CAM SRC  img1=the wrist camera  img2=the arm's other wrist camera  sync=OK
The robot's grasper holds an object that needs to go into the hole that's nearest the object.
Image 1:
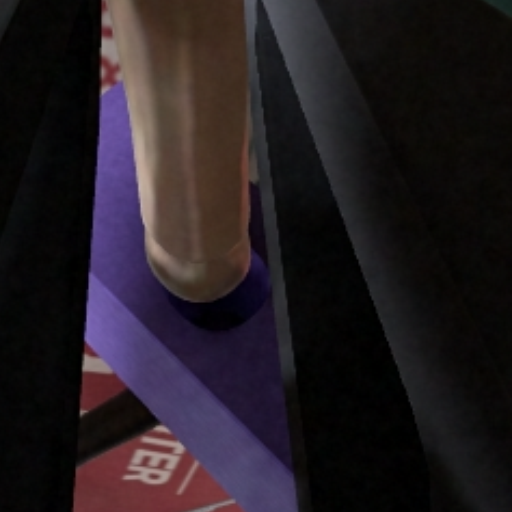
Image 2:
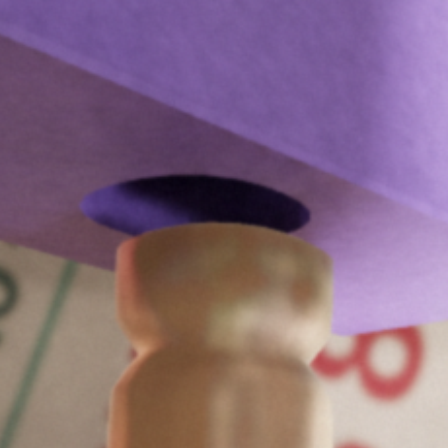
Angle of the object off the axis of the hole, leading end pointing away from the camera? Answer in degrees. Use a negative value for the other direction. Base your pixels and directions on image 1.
0
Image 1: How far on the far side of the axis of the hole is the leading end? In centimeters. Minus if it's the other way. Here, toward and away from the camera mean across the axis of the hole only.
0.27
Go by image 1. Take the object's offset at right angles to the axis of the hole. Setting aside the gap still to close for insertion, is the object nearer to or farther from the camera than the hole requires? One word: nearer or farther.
farther
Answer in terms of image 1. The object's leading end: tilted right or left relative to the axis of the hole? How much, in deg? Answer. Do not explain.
1° left
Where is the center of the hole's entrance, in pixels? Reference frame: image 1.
(214, 278)
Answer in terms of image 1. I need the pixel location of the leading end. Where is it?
(198, 255)
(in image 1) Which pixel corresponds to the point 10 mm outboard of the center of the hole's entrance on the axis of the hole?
(210, 237)
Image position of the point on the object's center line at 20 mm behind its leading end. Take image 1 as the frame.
(191, 168)
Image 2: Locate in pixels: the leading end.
(226, 251)
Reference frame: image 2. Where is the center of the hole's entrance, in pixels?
(196, 213)
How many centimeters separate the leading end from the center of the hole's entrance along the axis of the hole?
0.19 cm
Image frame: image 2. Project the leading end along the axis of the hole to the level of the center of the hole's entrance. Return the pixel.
(226, 224)
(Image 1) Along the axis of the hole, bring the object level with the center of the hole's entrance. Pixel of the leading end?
(198, 262)
